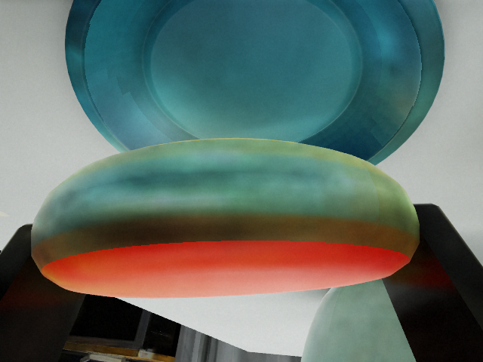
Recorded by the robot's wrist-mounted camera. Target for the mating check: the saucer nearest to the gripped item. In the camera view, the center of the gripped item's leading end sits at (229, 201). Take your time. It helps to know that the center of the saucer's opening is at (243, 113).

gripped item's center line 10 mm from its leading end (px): (230, 243)
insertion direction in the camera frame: [0.11, -0.83, 0.55]
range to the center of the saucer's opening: 9.1 cm
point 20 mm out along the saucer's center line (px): (234, 168)
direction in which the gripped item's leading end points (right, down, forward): [-0.03, -0.92, 0.40]
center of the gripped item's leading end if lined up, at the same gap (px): (230, 201)
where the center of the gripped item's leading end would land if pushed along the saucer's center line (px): (243, 113)
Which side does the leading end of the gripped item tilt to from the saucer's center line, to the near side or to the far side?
near side
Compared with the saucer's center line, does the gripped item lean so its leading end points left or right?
left
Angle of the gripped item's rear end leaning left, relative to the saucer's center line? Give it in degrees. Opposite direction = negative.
-9
